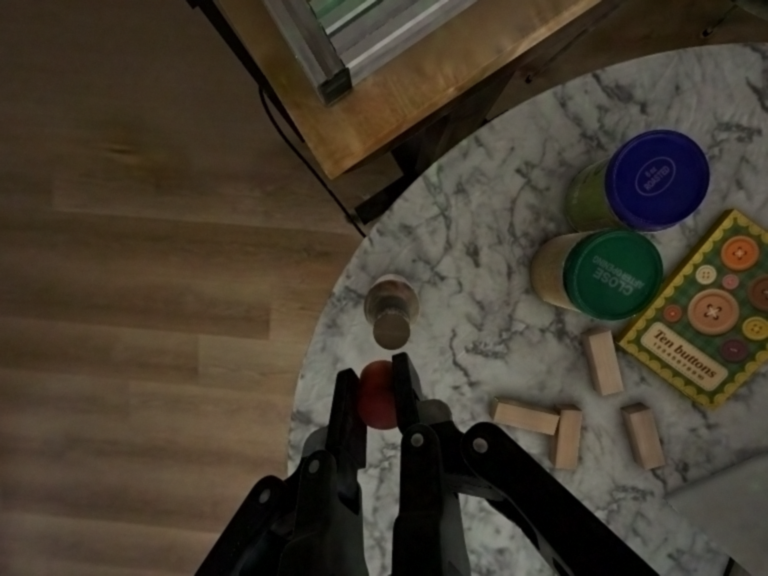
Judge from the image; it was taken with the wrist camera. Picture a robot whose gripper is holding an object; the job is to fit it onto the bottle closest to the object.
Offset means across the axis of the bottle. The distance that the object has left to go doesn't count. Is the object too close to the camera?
No.

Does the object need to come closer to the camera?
Yes.

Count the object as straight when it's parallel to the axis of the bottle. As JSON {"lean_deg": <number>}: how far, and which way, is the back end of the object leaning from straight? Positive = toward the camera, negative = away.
{"lean_deg": -15.6}

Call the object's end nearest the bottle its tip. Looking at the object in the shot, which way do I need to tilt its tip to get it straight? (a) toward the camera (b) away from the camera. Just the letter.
b

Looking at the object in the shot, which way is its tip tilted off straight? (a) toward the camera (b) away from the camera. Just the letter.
a

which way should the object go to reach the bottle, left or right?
right
